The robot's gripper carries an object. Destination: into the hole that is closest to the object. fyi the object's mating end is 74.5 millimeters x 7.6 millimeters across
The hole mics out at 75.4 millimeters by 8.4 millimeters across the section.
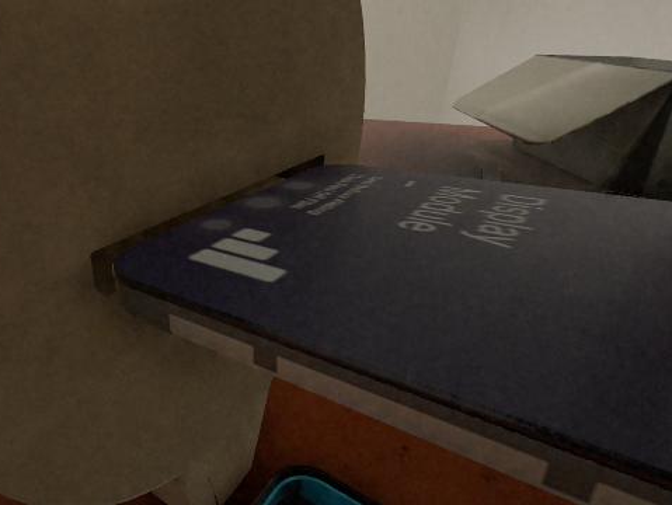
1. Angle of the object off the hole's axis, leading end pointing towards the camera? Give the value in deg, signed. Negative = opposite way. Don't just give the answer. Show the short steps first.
If it were straight, the object would be seen about 59° from end-on
It's seen about 56° from end-on
Its rear end leans 59 - 56 = 3° towards the camera, so its leading end points away from the camera
Final answer: -3
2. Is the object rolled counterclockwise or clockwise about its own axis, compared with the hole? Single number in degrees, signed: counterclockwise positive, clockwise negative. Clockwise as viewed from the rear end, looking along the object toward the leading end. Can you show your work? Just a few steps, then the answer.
Across its leading end, its midline runs from x=241, y=197 to x=242, y=231
Matched to the hole, that would run from x=241, y=197 to x=242, y=231
So it's rolled about 0°
Final answer: 0
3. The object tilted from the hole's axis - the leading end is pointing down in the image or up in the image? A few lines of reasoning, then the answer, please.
Leading end at x=241, y=214
50 mm back along its center line: x=535, y=275
If it were straight, that would be at x=528, y=298
The difference has a component of 24.0 px up in the image
At about 7.15 px/mm, that's 24.0 / 7.15 = 3.4 mm
Its rear end leans asin(3.4 / 50) = 4° that way, so its leading end points down in the image
Final answer: down
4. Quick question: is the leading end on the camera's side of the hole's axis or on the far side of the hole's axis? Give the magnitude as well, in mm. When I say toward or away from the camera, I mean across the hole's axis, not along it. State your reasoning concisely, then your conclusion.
Leading end at x=241, y=214, hole at x=240, y=208
Gap along the axis ≈ 2.2 mm
Pushed straight in, it lands at x=232, y=212
Its miss has a component of 6.1 px towards the camera
Scale that way ≈ 2.63 px/mm
Offset = 6.1 / 2.63 = 2.3 mm
Final answer: camera's side, 2.3 mm
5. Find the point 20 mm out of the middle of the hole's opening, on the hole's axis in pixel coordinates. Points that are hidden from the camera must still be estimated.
x=329, y=234
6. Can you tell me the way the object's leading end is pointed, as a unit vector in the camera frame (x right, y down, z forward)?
[-0.80, -0.21, 0.56]
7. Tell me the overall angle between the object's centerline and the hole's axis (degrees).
4 degrees
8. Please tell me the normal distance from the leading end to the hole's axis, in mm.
2.6 mm
